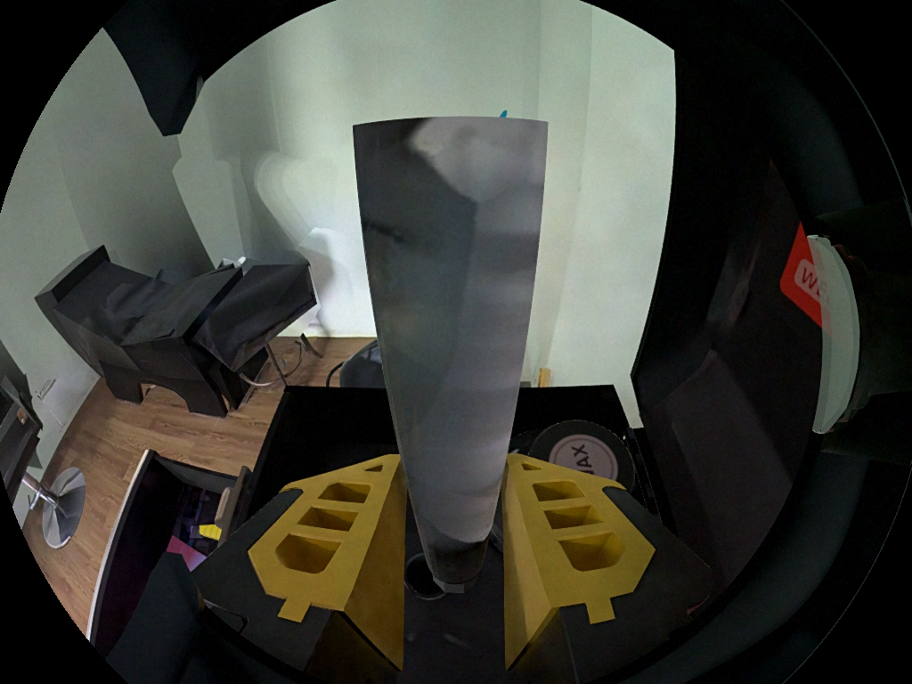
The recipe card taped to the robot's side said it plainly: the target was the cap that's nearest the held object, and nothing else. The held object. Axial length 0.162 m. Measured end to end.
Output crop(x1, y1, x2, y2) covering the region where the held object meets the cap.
crop(360, 470, 540, 650)
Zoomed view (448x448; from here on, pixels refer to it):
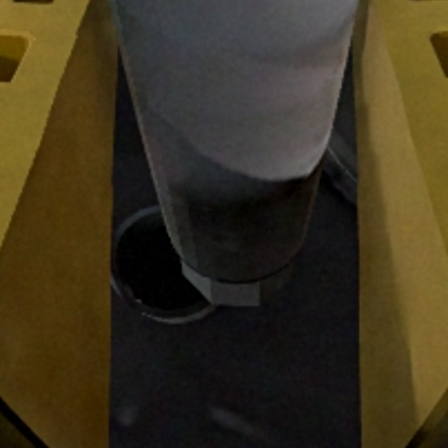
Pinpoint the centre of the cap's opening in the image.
(167, 260)
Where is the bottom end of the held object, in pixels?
(238, 258)
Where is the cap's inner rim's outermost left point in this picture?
(114, 257)
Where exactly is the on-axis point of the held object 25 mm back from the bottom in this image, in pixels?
(237, 204)
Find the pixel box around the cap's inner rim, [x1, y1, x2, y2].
[114, 212, 221, 308]
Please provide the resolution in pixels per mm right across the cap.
4.9
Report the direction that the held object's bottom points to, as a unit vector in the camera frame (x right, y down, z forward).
[0.01, 0.89, 0.46]
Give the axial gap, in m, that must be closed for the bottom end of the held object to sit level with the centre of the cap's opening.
Unclear from nearly end-on: about 0.007 to 0.026 m. A side view would help.
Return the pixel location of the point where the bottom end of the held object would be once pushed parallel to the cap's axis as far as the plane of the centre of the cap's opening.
(239, 270)
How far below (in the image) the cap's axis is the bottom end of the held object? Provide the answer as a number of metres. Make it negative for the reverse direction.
0.002
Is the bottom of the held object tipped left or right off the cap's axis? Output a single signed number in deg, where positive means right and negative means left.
-0.4
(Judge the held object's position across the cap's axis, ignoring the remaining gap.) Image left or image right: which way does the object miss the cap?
Image right
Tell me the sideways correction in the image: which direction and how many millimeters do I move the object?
Left, 15 mm
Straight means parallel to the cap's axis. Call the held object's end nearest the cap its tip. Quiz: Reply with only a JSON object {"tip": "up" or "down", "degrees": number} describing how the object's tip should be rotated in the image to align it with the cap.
{"tip": "up", "degrees": 13.8}
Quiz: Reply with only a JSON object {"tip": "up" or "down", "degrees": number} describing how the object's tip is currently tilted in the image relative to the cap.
{"tip": "down", "degrees": 13.8}
